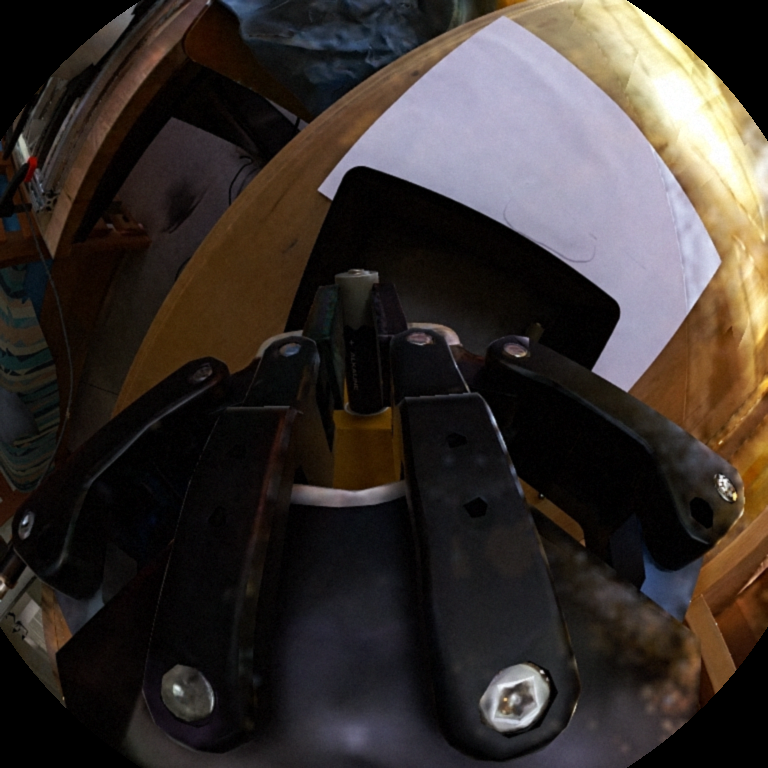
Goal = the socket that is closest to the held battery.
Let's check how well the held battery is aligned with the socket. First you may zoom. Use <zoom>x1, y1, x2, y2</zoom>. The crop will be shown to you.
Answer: <zoom>270, 250, 510, 490</zoom>
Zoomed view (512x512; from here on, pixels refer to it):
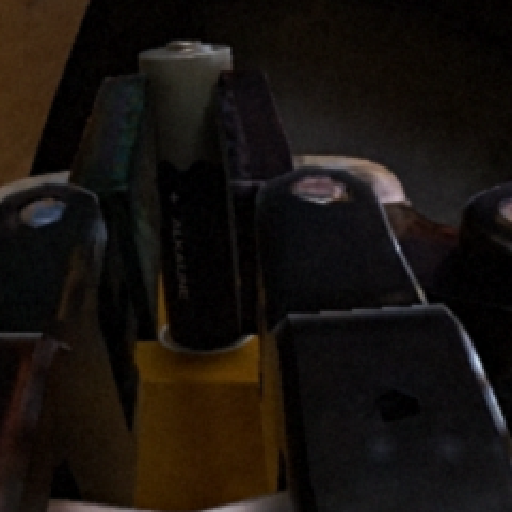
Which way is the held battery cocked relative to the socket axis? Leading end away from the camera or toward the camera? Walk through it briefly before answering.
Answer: If it were straight, the held battery would be seen about 65° from end-on
It's seen about 60° from end-on
Its tail end leans 65 - 60 = 5° toward the camera, so its leading end points away from the camera
Answer: away
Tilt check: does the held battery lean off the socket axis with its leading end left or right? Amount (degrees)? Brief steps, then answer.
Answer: Leading end at (207, 330)
50 mm back along its center line: (183, 44)
If it were straight, that would be at (186, 42)
The difference has a component of 2.4 px left
At about 6.45 px/mm, that's 2.4 / 6.45 = 0.4 mm
Its tail end leans asin(0.4 / 50) = 0° that way
Answer: 0°
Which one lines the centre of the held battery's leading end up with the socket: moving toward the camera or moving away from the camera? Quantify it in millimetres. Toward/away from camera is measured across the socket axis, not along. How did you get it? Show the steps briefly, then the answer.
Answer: Leading end at (207, 330), socket at (207, 331)
Gap along the axis ≈ 2.6 mm
Pushed straight in, it lands at (208, 343)
Its miss has a component of 11.5 px toward the camera
Scale that way ≈ 2.37 px/mm
Offset = 11.5 / 2.37 = 4.9 mm
Answer: 4.9 mm away
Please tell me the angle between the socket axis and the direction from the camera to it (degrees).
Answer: 65
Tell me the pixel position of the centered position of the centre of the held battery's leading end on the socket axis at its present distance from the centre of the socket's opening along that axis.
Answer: (206, 319)
